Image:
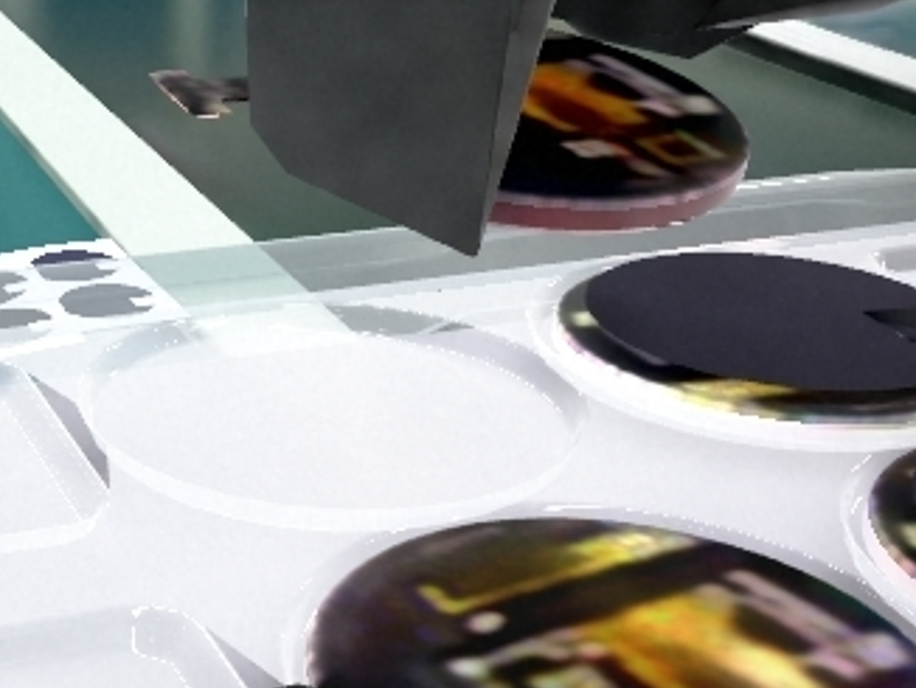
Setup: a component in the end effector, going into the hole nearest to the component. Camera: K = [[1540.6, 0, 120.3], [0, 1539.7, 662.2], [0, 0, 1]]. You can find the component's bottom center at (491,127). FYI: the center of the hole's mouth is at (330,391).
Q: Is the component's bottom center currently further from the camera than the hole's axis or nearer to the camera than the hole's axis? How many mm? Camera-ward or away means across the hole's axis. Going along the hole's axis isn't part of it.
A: 8.4 mm further
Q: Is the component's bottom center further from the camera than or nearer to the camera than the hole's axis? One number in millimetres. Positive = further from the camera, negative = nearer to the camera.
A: 8.4
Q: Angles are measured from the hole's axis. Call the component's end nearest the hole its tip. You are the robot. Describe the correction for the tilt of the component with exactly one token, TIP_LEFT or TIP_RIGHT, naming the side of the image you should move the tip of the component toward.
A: TIP_RIGHT
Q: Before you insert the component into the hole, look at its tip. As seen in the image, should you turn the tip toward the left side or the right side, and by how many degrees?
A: The right side, 6 degrees
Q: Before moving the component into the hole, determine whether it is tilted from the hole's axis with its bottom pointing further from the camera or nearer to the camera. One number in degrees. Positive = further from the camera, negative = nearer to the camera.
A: 6
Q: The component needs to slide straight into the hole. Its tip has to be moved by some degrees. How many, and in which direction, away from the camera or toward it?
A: 6 degrees, toward the camera.
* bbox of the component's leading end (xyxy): [248, 41, 739, 237]
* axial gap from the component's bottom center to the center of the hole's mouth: 23.9 mm
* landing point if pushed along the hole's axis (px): (459,368)
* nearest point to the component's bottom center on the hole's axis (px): (350,144)
